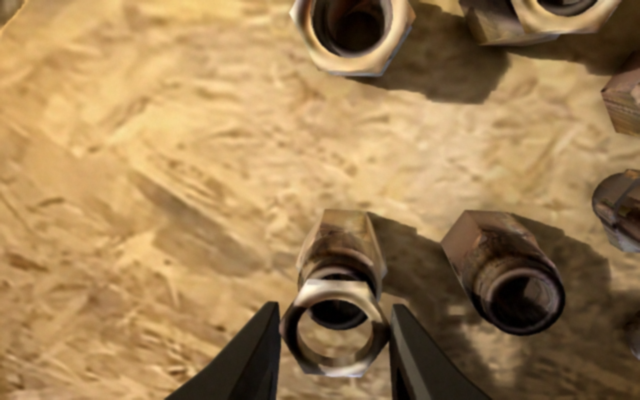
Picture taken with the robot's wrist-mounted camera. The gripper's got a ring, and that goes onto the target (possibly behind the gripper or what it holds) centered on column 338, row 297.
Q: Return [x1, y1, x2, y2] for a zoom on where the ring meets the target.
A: [260, 200, 440, 380]
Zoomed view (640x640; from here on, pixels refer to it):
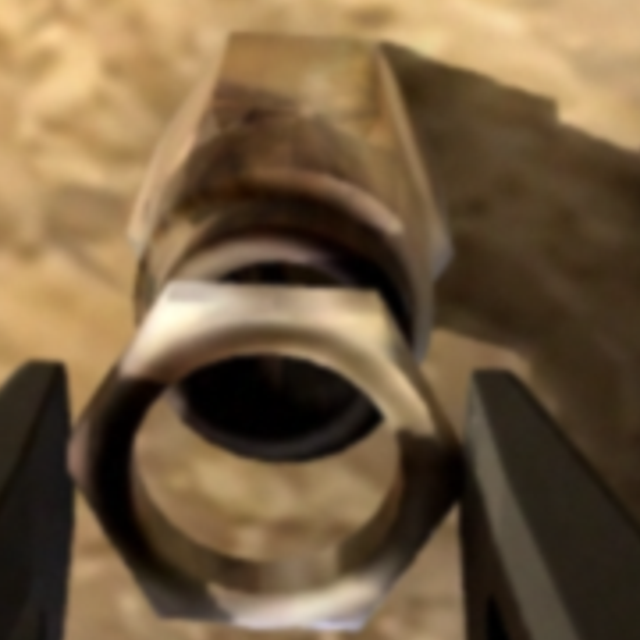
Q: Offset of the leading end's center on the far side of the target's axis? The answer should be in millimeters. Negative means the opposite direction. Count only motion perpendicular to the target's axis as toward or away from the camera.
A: 1.9
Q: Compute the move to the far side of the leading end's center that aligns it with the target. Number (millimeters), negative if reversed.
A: -1.9
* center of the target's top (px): (279, 346)
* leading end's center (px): (266, 445)
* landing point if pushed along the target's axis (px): (274, 367)
